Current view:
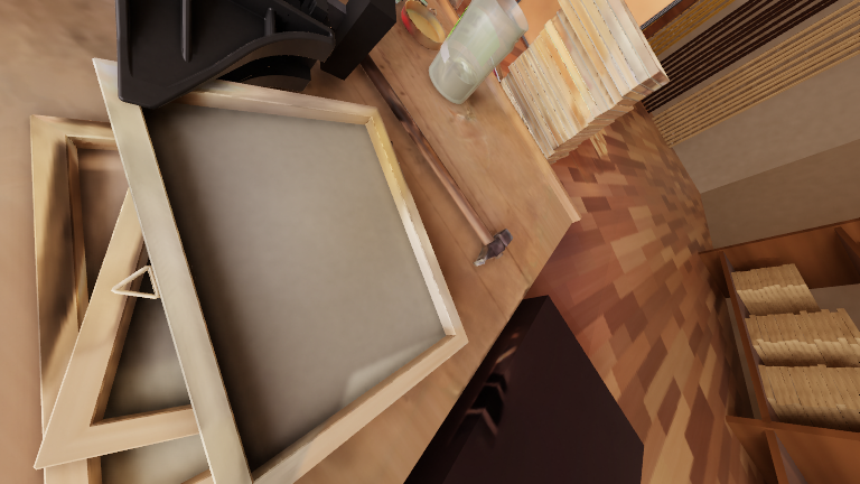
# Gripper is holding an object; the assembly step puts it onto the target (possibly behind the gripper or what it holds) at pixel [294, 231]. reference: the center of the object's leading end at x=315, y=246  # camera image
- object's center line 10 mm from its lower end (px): x=320, y=242
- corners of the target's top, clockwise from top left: x=171, y=58, x=393, y=140, x=405, y=388, x=28, y=473
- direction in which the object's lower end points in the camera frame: [-0.62, 0.31, 0.72]
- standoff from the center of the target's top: 11 mm
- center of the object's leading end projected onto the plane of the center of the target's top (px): x=311, y=251
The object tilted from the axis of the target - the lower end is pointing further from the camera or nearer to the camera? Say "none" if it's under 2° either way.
none
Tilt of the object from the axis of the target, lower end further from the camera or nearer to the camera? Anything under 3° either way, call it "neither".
neither
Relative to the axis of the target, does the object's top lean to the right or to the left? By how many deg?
4° right
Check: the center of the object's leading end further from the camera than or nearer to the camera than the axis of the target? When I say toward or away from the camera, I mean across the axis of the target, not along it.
nearer
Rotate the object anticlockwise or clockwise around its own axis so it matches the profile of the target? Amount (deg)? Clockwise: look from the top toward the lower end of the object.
21° clockwise
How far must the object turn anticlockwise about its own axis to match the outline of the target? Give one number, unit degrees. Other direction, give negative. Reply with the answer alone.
-21
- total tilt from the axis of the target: 4°
